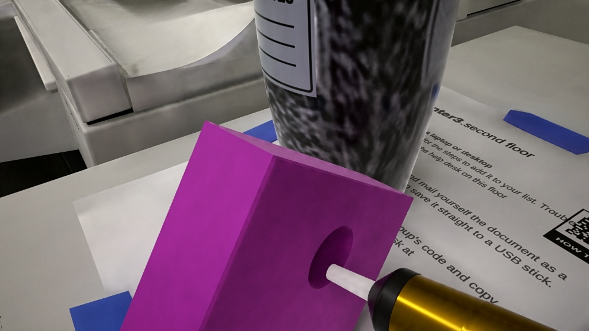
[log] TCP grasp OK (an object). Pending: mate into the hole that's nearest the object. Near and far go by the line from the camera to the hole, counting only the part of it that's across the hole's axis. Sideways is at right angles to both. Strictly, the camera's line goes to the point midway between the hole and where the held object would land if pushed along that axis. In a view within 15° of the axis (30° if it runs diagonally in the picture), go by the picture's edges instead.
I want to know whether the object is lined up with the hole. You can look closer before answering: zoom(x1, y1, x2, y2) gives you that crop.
zoom(230, 81, 480, 331)
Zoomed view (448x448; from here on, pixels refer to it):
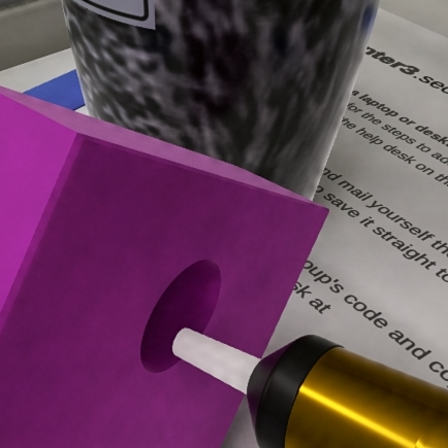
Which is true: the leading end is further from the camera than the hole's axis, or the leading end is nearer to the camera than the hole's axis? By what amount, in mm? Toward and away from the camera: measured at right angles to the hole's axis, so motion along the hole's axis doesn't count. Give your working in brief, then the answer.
Leading end at (181, 341), hole at (182, 316)
Gap along the axis ≈ 3.1 mm
Pushed straight in, it lands at (167, 332)
Its miss has a component of 4.9 px nearer to the camera
Scale that way ≈ 2.58 px/mm
Offset = 4.9 / 2.58 = 1.9 mm
=> 1.9 mm nearer
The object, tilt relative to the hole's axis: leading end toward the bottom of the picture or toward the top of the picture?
Down
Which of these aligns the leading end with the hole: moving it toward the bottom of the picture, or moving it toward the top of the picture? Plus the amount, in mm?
3.6 mm up
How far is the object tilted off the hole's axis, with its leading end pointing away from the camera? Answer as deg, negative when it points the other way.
7
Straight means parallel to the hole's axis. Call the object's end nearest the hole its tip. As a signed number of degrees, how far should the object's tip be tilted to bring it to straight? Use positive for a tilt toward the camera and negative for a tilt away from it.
+7°
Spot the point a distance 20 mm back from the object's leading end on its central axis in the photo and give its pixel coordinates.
(288, 393)
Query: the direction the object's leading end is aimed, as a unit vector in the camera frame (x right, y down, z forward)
[-0.73, -0.23, 0.64]
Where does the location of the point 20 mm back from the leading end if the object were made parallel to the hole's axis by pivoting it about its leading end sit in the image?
(286, 410)
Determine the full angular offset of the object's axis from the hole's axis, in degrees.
9
